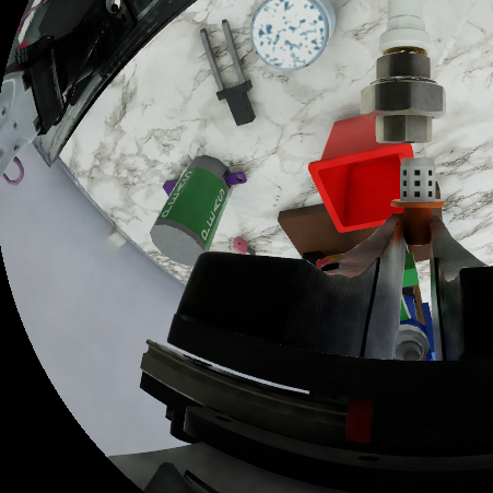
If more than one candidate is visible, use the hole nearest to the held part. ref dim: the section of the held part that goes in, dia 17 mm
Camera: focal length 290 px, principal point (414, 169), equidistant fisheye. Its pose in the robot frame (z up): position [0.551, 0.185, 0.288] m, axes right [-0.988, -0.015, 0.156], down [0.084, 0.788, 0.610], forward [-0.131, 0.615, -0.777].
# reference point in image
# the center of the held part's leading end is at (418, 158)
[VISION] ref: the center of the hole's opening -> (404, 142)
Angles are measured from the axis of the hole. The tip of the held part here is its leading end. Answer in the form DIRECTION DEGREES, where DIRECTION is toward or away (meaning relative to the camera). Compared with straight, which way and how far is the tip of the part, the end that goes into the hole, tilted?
away 7
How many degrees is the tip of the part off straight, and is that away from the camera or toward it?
7°, away from the camera
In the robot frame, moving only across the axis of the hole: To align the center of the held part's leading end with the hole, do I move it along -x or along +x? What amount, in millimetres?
7 mm +x
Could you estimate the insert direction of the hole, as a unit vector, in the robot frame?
[-0.07, -0.84, -0.54]
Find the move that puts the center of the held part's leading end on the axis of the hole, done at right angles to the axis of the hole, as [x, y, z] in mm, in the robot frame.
[6.7, 0.0, -0.8]
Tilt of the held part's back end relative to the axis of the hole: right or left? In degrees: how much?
1° left
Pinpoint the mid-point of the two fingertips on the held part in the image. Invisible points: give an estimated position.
(417, 210)
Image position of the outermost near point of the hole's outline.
(403, 142)
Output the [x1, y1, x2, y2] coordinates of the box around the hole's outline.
[384, 142, 423, 143]
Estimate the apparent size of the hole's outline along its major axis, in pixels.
39
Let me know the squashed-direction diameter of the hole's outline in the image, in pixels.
0
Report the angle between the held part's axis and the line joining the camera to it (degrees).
86
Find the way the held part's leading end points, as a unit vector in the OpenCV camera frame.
[0.00, -1.00, 0.03]
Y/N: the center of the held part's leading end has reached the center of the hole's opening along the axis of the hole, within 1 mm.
no
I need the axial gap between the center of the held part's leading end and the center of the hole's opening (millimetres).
8
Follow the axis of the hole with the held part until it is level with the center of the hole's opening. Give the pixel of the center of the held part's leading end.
(418, 142)
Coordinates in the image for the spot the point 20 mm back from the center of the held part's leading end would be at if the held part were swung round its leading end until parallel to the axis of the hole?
(418, 198)
